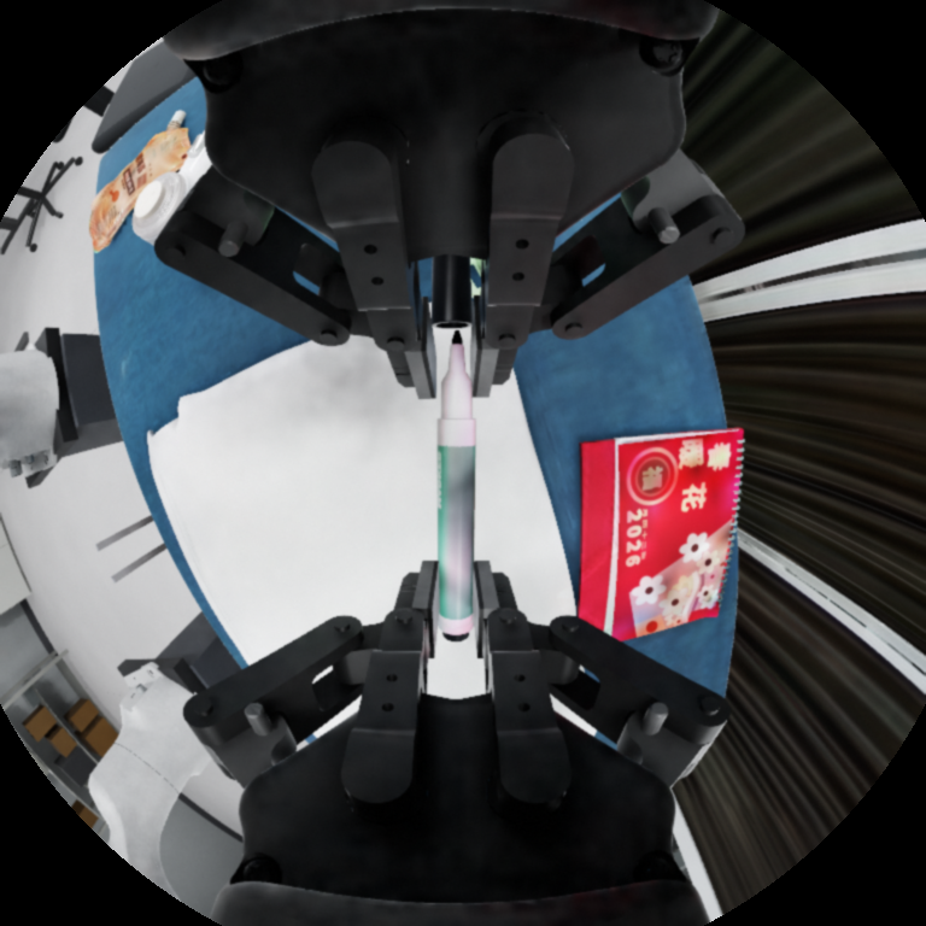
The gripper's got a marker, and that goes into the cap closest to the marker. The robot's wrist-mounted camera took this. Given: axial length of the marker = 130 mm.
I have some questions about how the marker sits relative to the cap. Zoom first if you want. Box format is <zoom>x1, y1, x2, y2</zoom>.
<zoom>410, 280, 540, 410</zoom>
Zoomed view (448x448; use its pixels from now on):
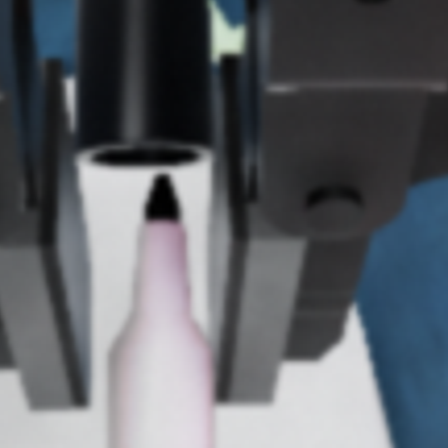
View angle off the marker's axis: 77°
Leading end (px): (162, 173)
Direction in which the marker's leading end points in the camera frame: [0.01, -0.99, -0.14]
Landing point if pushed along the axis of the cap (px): (162, 156)
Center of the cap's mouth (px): (145, 157)
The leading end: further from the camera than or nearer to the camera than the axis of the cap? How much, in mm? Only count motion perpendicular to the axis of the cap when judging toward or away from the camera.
Hard to tell from this view: probably between 5.0 mm nearer and 6.0 mm further. A closer look or another angle would help.
